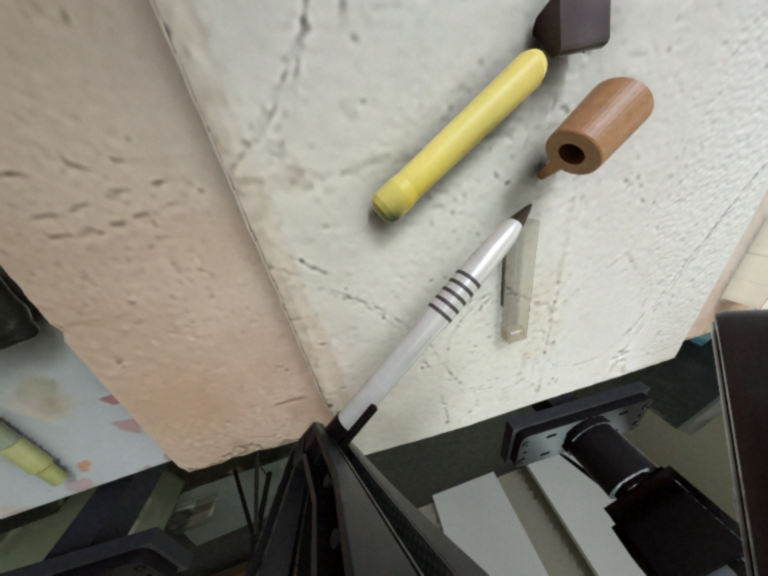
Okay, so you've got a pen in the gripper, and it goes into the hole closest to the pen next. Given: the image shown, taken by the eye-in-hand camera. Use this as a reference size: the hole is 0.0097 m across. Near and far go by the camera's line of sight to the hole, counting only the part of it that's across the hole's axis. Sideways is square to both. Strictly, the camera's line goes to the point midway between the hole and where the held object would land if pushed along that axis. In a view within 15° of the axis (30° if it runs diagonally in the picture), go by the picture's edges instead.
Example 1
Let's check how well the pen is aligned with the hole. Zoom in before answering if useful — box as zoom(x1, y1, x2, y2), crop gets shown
zoom(440, 70, 660, 290)
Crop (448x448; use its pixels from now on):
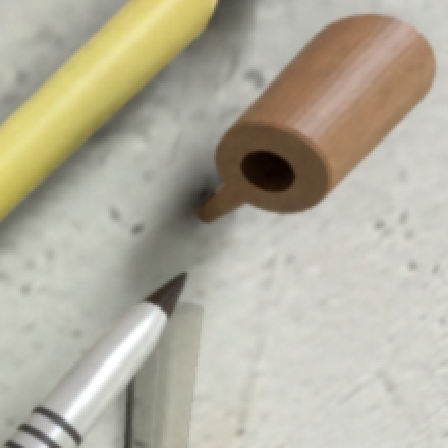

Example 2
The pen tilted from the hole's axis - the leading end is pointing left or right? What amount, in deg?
Left, 3°

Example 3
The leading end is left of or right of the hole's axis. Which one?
Right

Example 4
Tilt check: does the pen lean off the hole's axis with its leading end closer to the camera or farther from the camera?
Farther

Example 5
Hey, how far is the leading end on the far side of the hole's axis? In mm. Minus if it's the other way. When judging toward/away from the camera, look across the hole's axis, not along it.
-3.3

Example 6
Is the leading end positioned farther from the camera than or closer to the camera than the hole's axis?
Closer
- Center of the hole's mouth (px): [267, 172]
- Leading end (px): [186, 273]
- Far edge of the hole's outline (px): [254, 186]
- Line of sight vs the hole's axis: 58°
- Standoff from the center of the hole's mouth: 22.5 mm
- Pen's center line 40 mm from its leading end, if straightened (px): [31, 434]
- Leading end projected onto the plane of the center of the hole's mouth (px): [286, 168]
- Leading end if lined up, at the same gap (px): [171, 272]
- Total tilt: 11°
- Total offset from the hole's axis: 3.8 mm
